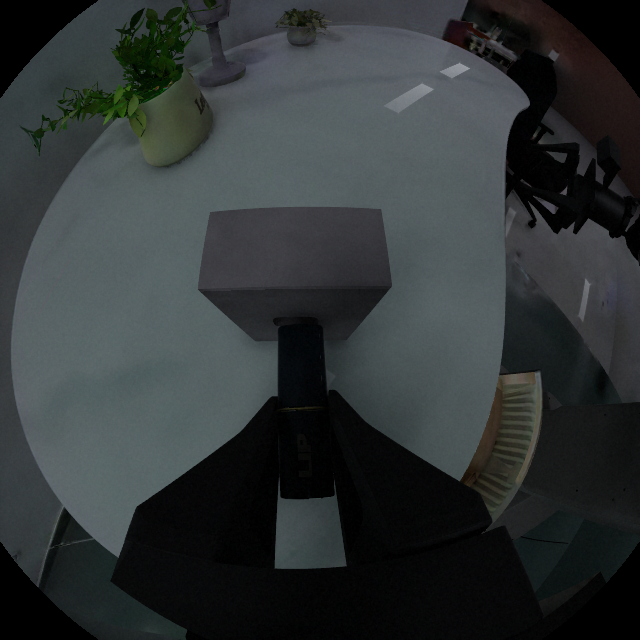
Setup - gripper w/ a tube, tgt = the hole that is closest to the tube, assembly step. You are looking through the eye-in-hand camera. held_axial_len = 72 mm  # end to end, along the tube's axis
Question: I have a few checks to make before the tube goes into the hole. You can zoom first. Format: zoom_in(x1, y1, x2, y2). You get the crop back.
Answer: zoom_in(150, 260, 440, 550)
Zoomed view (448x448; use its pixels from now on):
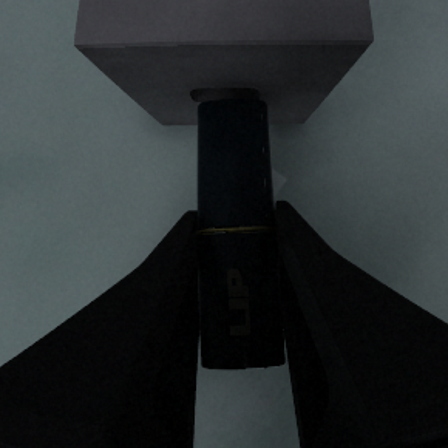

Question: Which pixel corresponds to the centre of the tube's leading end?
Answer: (232, 112)

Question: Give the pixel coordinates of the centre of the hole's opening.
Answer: (225, 95)

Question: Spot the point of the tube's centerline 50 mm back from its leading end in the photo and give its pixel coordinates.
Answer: (239, 282)

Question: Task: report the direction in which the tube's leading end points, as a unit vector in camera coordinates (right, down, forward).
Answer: [-0.06, -0.87, 0.48]

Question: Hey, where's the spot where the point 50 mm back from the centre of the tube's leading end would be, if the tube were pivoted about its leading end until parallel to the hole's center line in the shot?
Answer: (236, 279)

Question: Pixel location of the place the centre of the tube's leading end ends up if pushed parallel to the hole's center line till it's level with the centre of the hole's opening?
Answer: (232, 91)

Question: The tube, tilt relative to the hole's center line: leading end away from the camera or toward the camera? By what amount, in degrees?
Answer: Away, 15°

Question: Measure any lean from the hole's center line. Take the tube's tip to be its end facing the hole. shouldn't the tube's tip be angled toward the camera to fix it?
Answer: yes

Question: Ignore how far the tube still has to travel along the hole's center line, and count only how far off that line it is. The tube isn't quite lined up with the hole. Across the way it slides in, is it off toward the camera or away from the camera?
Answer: toward

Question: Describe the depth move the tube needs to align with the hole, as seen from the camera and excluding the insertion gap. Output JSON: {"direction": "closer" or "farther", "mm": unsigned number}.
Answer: {"direction": "farther", "mm": 5}
